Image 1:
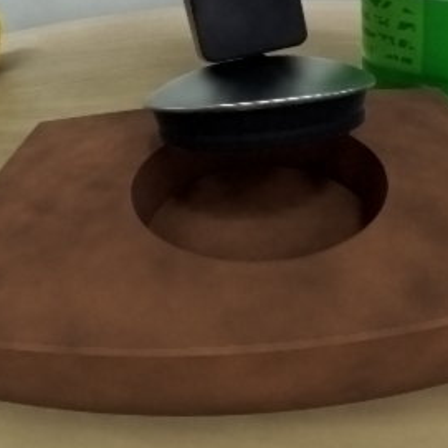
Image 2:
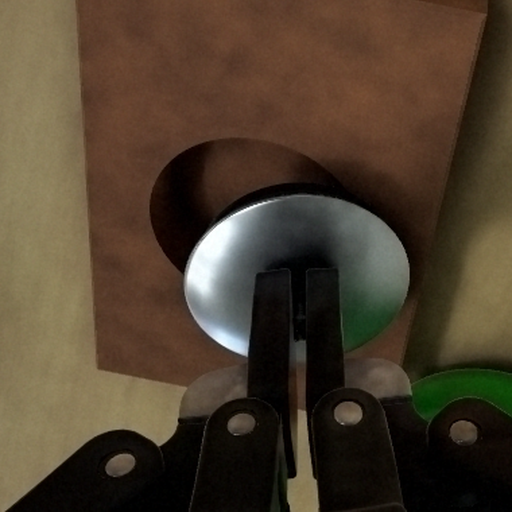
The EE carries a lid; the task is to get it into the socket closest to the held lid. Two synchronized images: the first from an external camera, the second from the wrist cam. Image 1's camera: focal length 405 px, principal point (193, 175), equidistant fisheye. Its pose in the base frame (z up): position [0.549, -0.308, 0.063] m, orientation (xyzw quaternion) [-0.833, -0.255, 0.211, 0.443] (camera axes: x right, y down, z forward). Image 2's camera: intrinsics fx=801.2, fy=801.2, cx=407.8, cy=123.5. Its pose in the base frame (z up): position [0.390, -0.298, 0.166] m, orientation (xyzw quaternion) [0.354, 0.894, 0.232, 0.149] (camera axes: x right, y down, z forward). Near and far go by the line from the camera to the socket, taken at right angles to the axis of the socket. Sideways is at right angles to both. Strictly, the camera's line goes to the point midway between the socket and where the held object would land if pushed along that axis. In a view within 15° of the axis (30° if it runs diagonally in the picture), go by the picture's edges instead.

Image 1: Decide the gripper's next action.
Swing the lid's rear end 3° to the right and 13° nearer to the camera, pivoting on its leading end. Move the lid 1 mm to the left and 12 mm nearer to the camera. Then guide it straight in.

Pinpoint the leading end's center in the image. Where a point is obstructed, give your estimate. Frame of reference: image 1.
(262, 122)

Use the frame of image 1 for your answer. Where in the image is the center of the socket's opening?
(258, 171)

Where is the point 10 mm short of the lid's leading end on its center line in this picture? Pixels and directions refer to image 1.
(257, 77)

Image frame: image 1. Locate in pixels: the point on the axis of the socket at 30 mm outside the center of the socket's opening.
(248, 22)

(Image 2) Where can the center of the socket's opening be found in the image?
(256, 229)

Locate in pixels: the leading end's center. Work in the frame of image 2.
(298, 260)

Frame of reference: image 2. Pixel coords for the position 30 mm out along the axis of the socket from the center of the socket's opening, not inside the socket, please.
(218, 320)

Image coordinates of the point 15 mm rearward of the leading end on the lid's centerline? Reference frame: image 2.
(299, 306)

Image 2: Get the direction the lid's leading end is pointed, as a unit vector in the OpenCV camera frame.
[-0.13, -0.52, 0.84]

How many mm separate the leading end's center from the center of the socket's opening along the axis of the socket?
5 mm

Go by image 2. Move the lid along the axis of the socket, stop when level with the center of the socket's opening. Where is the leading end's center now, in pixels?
(303, 246)

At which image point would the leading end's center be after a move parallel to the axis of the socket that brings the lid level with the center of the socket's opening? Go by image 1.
(263, 143)
